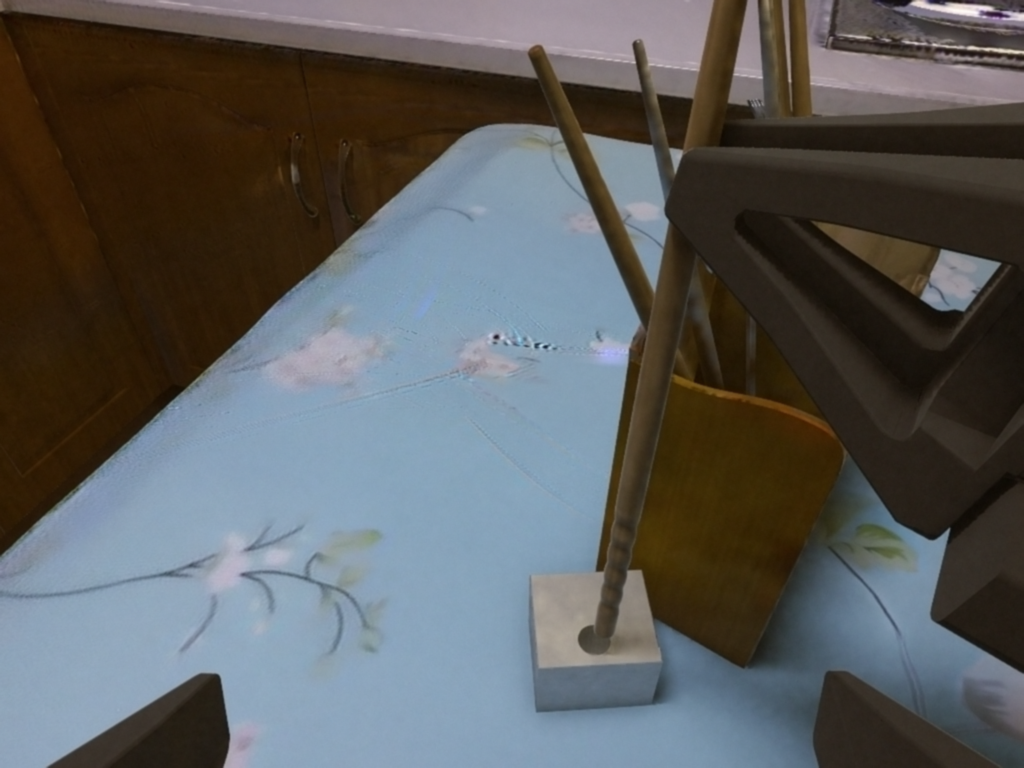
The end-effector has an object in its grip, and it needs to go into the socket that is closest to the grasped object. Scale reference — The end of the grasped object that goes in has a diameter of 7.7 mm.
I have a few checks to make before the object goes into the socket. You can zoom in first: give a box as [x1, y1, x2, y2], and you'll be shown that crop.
[550, 560, 680, 690]
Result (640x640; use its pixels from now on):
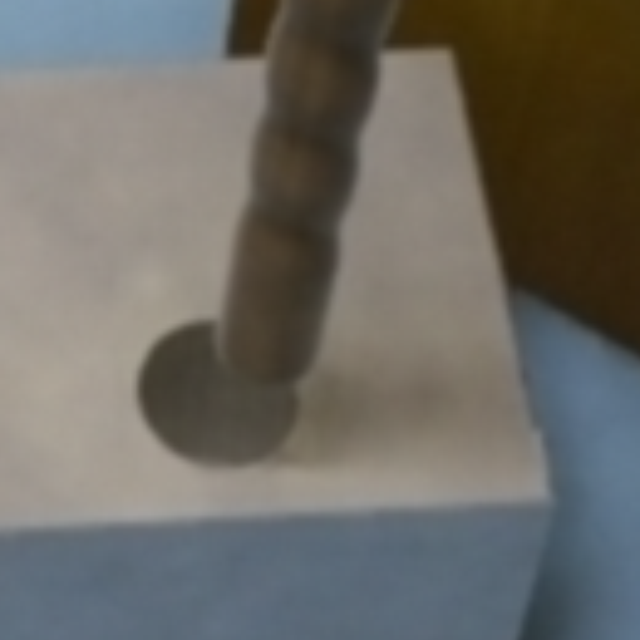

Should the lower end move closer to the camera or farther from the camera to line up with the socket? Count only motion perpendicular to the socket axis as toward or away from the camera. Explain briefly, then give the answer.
Lower end at (266, 346), socket at (218, 393)
Gap along the axis ≈ 12.2 mm
Pushed straight in, it lands at (253, 431)
Its miss has a component of 29.9 px closer to the camera
Scale that way ≈ 12.07 px/mm
Offset = 29.9 / 12.07 = 2.5 mm
Answer: Farther
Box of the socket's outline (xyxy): [137, 320, 298, 469]
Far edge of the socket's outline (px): (229, 321)
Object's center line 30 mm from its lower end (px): (312, 117)
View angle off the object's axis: 30 degrees
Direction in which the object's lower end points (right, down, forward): [-0.02, 0.74, 0.67]
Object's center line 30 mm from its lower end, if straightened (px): (303, 113)
